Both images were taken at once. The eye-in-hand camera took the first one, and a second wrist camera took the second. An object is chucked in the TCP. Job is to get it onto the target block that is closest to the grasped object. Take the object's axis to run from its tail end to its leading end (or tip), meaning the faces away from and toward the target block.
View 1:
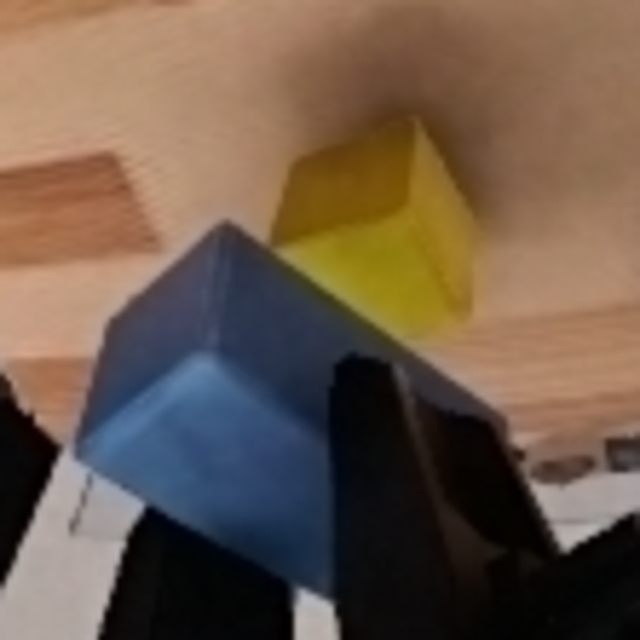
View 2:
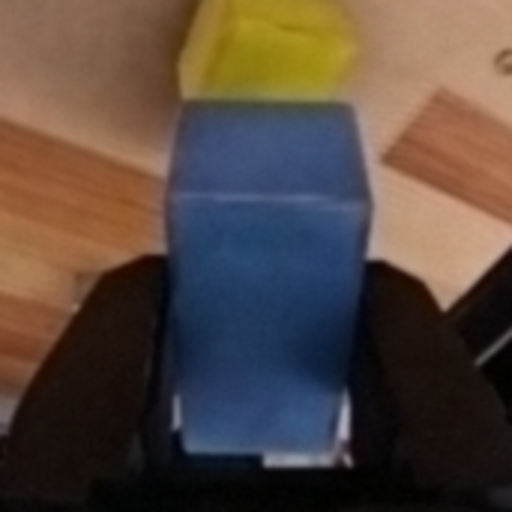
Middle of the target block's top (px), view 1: [367, 291]
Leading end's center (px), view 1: [314, 373]
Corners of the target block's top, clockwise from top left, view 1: [259, 253], [403, 209], [472, 327], [335, 361]
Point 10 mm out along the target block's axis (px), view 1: [360, 330]
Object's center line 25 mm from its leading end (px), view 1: [308, 499]
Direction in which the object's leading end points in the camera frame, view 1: [0.12, -0.51, 0.85]
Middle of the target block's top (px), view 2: [272, 88]
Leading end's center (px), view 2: [262, 237]
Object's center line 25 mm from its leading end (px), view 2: [263, 335]
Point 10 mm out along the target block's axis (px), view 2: [280, 114]
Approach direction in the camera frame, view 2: [-0.16, -0.72, 0.68]
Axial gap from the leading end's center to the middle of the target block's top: 33 mm
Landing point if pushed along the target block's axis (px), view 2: [240, 136]
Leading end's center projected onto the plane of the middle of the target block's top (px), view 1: [345, 236]
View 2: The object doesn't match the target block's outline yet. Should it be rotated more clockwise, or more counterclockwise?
It should be rotated more clockwise.
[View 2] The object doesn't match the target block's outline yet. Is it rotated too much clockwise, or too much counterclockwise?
It's rotated too much counterclockwise.
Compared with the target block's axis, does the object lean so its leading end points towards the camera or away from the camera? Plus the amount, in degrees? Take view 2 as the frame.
Away, 5.2 degrees
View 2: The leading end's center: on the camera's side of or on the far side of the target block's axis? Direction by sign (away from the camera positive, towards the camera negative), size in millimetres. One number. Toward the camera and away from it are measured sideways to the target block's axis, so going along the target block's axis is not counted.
10
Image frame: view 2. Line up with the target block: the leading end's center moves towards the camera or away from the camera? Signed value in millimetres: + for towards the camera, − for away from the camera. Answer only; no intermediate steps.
10
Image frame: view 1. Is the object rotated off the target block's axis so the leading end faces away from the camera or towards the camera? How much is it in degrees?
Away, 4.7 degrees
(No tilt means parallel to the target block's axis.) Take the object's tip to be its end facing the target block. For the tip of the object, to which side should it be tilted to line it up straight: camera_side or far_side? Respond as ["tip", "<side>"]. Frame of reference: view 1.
["tip", "camera_side"]
